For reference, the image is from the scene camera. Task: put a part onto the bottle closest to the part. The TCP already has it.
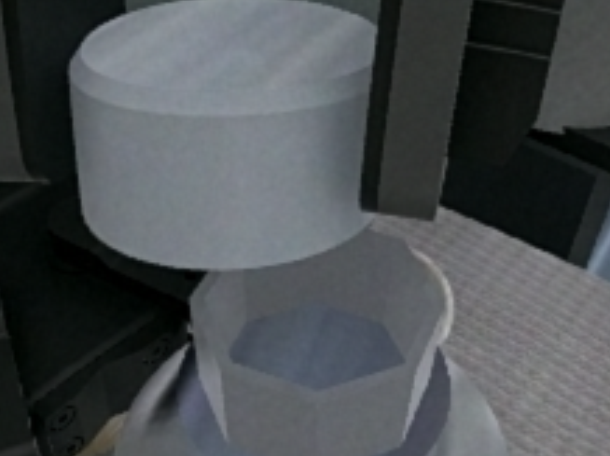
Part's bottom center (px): (231, 187)
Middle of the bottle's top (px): (317, 298)
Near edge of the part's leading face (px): (225, 271)
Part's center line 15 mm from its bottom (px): (233, 51)
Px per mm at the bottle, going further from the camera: 7.2
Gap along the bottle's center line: 6 mm
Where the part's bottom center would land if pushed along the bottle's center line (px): (233, 227)
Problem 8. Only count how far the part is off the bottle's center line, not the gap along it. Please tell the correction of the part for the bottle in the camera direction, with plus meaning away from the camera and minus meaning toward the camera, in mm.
-11 mm
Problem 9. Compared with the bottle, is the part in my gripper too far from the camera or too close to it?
It's too far from the camera.
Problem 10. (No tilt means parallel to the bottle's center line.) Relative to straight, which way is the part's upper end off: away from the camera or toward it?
Its upper end is off away from the camera.
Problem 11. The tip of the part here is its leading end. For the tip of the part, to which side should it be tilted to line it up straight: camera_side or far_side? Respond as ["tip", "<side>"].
["tip", "far_side"]
